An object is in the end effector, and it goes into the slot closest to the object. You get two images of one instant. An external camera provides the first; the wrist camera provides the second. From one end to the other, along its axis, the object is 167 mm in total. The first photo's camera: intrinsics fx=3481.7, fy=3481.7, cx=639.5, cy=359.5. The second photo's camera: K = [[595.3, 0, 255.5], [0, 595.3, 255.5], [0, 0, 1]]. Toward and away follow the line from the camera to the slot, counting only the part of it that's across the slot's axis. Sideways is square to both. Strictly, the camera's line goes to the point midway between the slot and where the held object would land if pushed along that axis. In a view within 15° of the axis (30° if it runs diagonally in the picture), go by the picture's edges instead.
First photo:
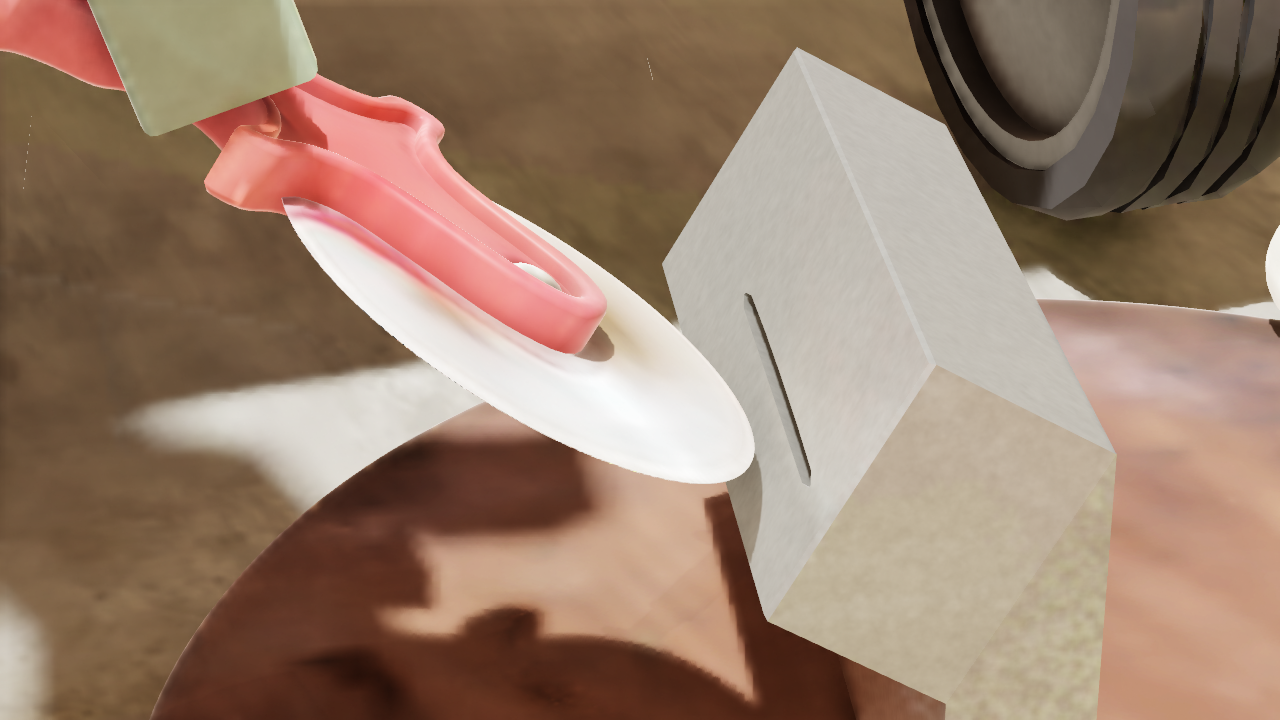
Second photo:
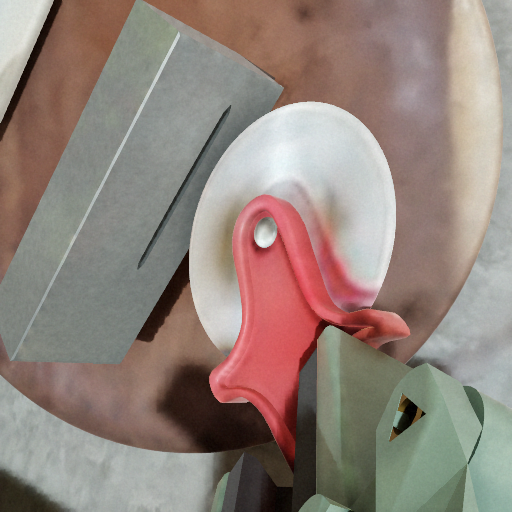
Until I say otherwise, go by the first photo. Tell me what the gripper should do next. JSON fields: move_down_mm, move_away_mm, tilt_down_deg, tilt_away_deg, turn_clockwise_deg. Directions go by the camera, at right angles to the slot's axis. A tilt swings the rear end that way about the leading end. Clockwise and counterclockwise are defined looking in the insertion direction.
{"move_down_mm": -7.5, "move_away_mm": 11.4, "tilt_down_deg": 3, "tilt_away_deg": -1, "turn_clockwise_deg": 0}
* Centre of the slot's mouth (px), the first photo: (776, 383)
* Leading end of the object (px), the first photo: (752, 434)
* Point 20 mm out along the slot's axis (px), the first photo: (648, 321)
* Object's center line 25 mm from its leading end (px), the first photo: (591, 346)
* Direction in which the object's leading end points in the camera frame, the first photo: [0.84, 0.46, 0.28]
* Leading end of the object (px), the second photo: (216, 164)
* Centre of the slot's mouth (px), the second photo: (181, 191)
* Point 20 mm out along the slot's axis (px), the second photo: (212, 228)
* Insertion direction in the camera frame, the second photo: [-0.51, -0.59, 0.63]
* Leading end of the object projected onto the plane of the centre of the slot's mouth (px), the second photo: (210, 157)
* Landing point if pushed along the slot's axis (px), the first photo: (777, 447)
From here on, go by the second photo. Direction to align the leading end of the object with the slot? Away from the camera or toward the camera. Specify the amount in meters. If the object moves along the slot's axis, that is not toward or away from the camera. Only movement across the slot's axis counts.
0.002 m away
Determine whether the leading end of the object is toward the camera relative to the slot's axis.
Yes
